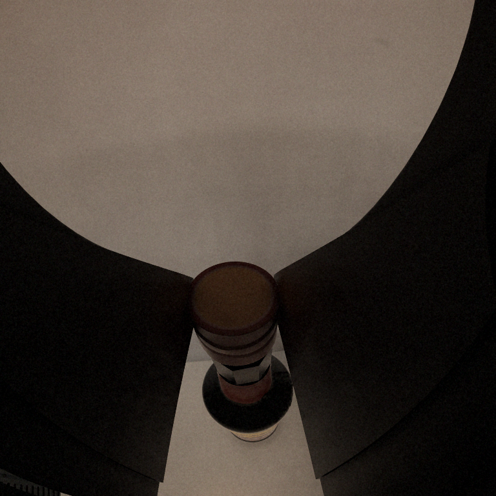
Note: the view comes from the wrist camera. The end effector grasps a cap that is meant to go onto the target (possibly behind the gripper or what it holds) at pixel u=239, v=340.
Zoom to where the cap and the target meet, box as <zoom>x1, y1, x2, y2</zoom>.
<zoom>190, 280, 300, 390</zoom>
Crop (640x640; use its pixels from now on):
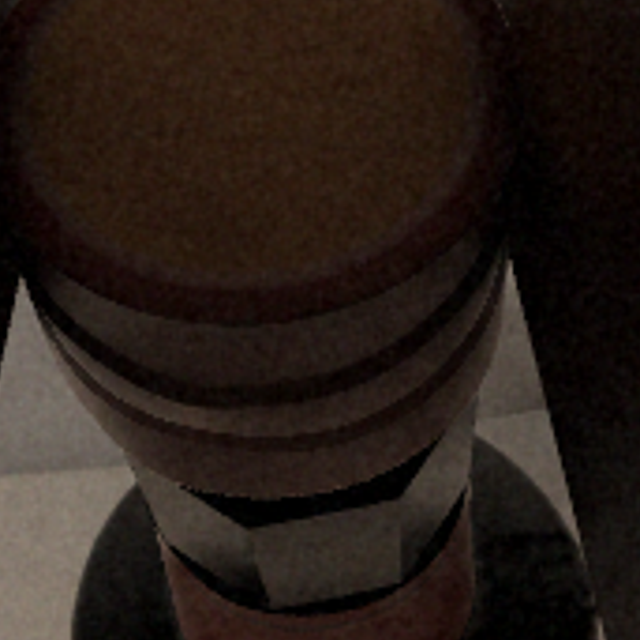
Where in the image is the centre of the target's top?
(288, 353)
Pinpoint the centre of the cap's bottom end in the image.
(275, 298)
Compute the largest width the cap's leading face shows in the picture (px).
450 px
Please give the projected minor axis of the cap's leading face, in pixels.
385 px
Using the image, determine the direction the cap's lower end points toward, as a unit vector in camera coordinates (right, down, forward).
[0.04, 0.76, 0.65]
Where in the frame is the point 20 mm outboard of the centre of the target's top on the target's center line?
(265, 209)
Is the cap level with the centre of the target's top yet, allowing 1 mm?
no
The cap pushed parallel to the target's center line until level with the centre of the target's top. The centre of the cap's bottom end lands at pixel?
(279, 322)
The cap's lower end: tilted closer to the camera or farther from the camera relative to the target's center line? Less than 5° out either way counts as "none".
none
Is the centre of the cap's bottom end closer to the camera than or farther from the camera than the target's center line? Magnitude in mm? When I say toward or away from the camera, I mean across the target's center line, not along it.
farther, 3 mm
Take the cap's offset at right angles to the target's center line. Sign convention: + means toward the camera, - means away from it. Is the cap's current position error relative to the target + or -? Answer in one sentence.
The error is -.
